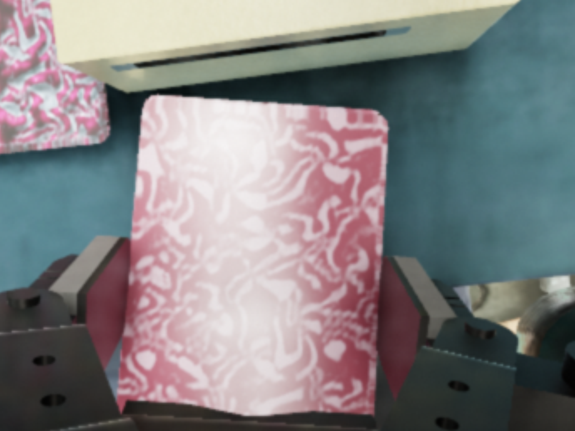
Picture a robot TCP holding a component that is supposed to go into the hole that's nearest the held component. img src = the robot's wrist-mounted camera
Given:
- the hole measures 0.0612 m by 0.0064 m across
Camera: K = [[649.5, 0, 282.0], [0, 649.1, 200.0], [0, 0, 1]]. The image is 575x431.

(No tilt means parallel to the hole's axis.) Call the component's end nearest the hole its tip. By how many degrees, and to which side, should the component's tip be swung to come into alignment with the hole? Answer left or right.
10.5 degrees, left
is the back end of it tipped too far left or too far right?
left
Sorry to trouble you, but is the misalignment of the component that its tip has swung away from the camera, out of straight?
Yes
